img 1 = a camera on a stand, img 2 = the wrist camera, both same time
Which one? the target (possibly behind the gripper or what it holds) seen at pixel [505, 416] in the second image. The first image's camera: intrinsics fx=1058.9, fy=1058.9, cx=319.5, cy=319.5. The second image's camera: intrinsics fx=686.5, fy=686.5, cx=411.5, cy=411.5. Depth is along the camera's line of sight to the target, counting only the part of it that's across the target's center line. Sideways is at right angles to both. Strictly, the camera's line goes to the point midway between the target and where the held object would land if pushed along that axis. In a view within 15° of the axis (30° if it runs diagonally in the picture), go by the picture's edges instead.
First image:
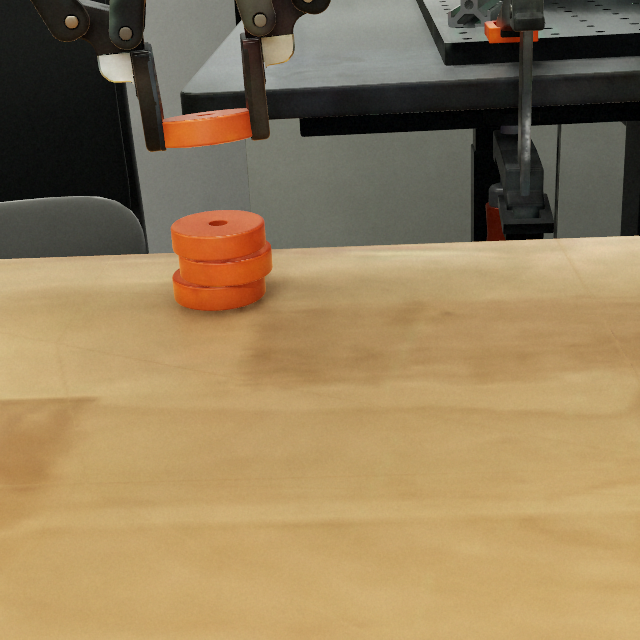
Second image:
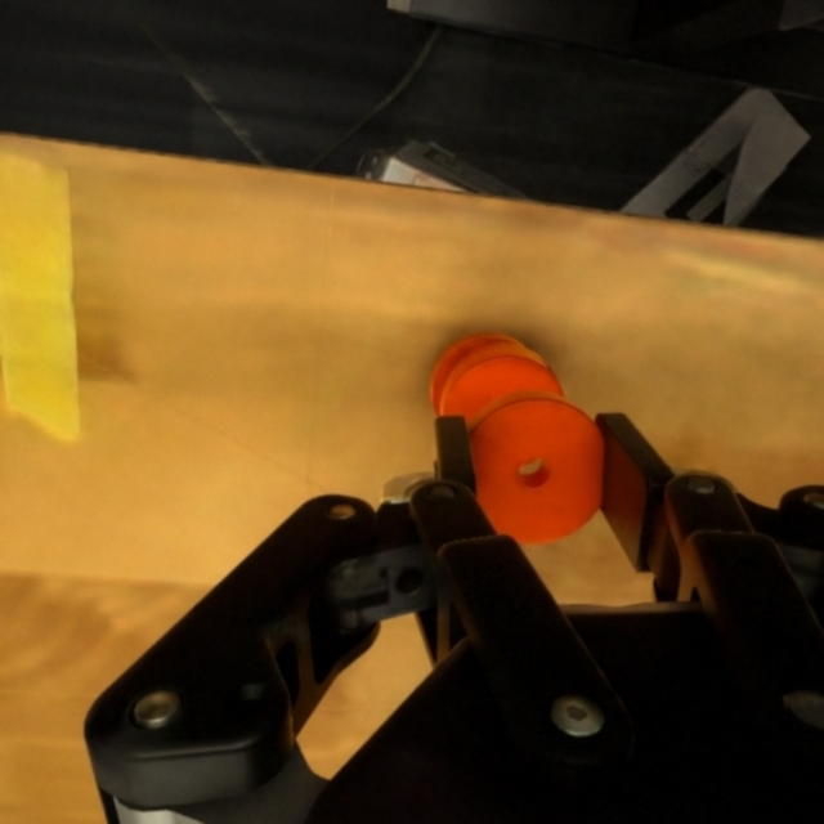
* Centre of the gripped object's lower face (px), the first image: (209, 141)
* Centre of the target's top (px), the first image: (217, 222)
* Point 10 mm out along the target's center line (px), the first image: (215, 198)
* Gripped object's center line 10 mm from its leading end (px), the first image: (205, 115)
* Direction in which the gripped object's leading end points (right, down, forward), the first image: [0.12, 0.96, 0.26]
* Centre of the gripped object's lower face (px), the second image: (527, 460)
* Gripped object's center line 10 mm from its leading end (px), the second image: (534, 473)
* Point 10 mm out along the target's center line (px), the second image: (511, 428)
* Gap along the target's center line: 32.2 mm
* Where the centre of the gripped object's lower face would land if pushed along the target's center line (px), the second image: (503, 415)
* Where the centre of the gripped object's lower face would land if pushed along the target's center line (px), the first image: (216, 222)
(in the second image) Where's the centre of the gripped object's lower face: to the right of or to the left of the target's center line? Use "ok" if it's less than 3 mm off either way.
ok
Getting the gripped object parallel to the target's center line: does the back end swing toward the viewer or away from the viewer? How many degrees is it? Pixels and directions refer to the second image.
Away, 8°
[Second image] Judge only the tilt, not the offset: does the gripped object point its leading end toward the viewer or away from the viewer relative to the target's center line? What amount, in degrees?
Away, 8°
